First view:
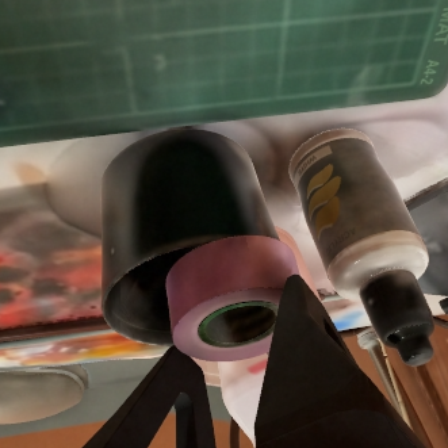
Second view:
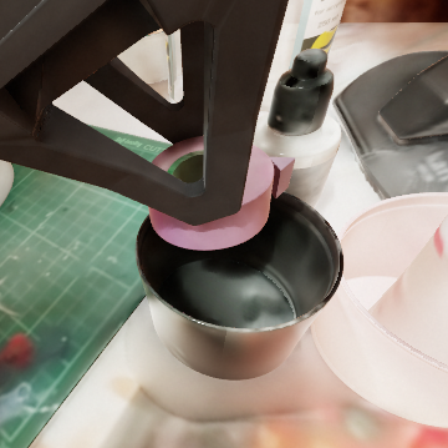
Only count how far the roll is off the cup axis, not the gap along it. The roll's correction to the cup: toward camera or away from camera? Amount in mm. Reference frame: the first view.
Away from camera, 13.0 mm.
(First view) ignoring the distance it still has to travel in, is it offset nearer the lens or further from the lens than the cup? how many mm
nearer the lens, 13.0 mm
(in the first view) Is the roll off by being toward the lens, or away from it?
Toward the lens, 13.0 mm.
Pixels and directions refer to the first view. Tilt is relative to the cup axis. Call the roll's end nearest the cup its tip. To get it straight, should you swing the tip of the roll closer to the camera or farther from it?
closer
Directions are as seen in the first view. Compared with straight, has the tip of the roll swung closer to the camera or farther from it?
farther
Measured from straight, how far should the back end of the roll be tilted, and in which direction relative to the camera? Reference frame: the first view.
1.9°, away from the camera
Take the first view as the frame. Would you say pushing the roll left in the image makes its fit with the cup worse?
No
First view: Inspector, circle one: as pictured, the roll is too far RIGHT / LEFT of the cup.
Right
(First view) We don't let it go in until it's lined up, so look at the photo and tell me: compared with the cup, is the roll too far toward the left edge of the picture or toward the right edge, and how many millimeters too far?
Toward the right edge, 12.0 mm
